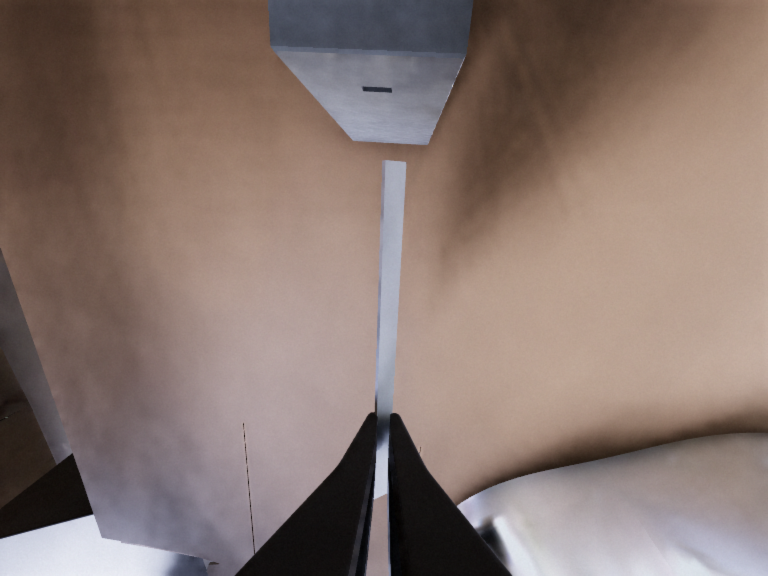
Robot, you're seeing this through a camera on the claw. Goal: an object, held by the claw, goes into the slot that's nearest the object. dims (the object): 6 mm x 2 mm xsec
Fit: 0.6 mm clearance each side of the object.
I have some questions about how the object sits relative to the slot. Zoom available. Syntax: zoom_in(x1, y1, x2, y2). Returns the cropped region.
zoom_in(240, 20, 510, 290)
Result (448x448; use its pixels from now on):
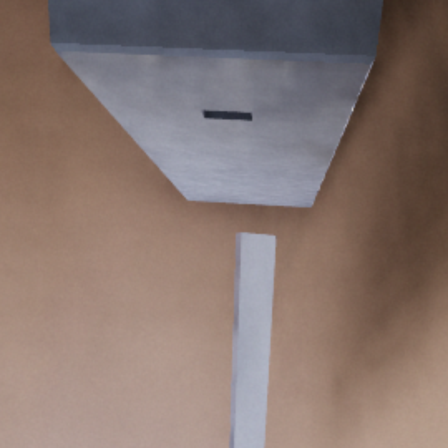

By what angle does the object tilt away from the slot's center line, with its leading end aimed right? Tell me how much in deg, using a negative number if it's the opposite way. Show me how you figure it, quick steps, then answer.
Leading end at [256, 234]
30 mm back along its center line: [248, 421]
If it were straight, that would be at [243, 421]
The difference has a component of 4.7 px right
At about 5.7 px/mm, that's 4.7 / 5.7 = 0.8 mm
Its rear end leans asin(0.8 / 30) = 2° that way, so its leading end points left
Answer: -2

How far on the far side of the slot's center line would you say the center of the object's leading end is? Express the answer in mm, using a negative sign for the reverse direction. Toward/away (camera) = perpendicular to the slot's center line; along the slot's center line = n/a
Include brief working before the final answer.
Leading end at [256, 234], slot at [227, 115]
Gap along the axis ≈ 15.6 mm
Pushed straight in, it lands at [264, 116]
Its miss has a component of 1.6 px to the near side
Scale that way ≈ 2.56 px/mm
Offset = 1.6 / 2.56 = 0.6 mm
Answer: -0.6

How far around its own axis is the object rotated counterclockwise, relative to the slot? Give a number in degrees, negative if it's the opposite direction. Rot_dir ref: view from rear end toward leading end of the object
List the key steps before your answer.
Across its leading end, its midline runs from [238, 232] to [273, 236]
Matched to the slot, that would run from [236, 233] to [275, 235]
So it's rolled about 29° clockwise
Answer: -29
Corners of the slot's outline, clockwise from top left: [201, 110], [251, 112], [252, 120], [204, 118]
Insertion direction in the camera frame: [0.06, -0.95, -0.31]
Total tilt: 2°
